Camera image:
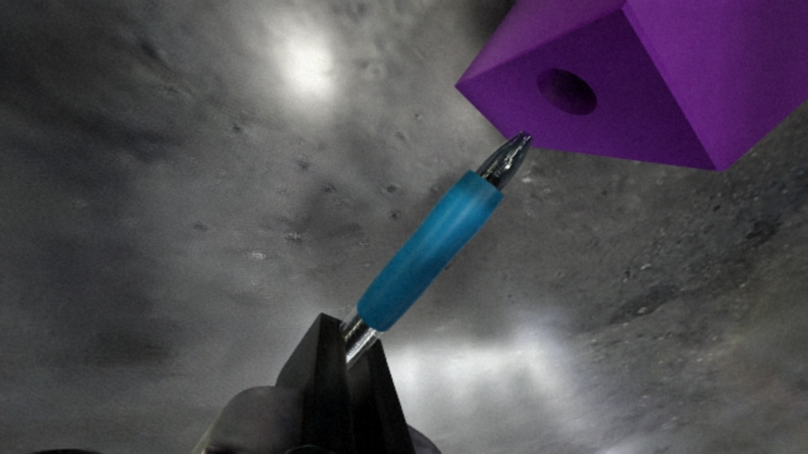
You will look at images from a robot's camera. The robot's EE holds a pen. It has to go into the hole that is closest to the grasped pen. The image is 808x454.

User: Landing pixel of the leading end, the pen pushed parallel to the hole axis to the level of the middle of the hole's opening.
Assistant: (573, 81)
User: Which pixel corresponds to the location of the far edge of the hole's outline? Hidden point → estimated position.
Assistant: (553, 105)
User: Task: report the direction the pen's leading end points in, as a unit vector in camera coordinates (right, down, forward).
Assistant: [0.60, -0.76, -0.23]
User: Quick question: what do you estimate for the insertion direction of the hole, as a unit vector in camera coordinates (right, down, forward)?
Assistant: [0.61, -0.76, -0.24]
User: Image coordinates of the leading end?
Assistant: (527, 135)
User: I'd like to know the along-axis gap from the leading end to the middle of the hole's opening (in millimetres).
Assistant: 12.2
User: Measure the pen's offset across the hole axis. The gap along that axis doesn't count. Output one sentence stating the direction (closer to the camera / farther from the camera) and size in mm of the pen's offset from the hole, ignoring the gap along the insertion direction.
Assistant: The pen is 4.7 mm closer to the camera.
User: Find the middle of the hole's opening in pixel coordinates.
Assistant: (564, 93)
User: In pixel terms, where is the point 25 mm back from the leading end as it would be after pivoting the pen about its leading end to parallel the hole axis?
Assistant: (447, 227)
